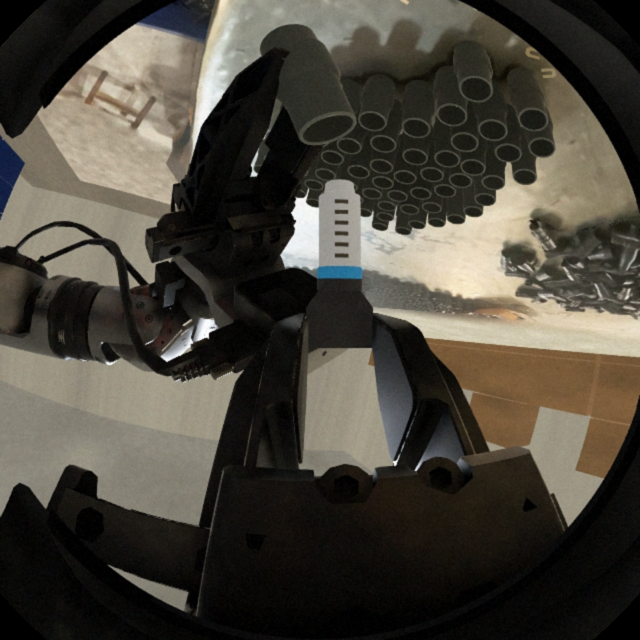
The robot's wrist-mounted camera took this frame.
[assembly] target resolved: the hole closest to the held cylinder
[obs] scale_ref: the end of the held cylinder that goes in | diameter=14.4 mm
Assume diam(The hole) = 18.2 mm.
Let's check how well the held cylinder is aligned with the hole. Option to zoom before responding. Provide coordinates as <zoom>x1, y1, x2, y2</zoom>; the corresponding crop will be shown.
<zoom>220, 80, 500, 360</zoom>
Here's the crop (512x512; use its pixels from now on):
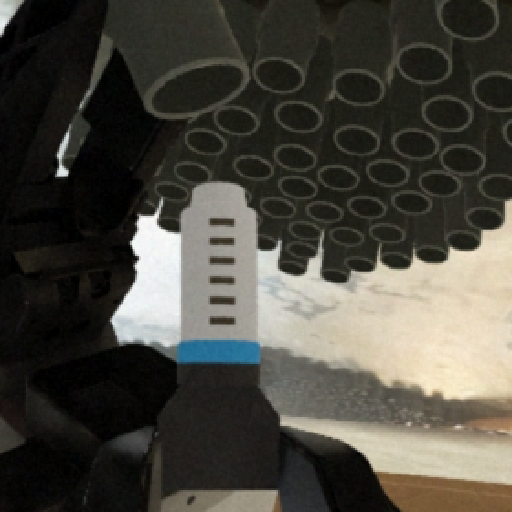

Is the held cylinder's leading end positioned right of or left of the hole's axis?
Left

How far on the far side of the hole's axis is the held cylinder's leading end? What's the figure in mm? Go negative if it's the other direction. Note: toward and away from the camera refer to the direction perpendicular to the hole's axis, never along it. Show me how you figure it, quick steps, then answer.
Leading end at [218, 190], hole at [198, 92]
Gap along the axis ≈ 18.1 mm
Pushed straight in, it lands at [187, 114]
Its miss has a component of 17.3 px away from the camera
Scale that way ≈ 2.26 px/mm
Offset = 17.3 / 2.26 = 7.7 mm
Final answer: +7.7

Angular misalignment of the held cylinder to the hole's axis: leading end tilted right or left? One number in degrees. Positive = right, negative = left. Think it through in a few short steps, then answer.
Leading end at [218, 190]
50 mm back along its center line: [218, 447]
If it were straight, that would be at [303, 433]
The difference has a component of 84.3 px left
At about 5.19 px/mm, that's 84.3 / 5.19 = 16.2 mm
Its back end leans asin(16.2 / 50) = 19° that way, so its leading end points right
Final answer: +19
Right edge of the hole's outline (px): [244, 76]
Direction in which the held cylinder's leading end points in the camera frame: [0.00, -0.99, -0.13]
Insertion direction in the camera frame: [-0.33, -0.94, -0.11]
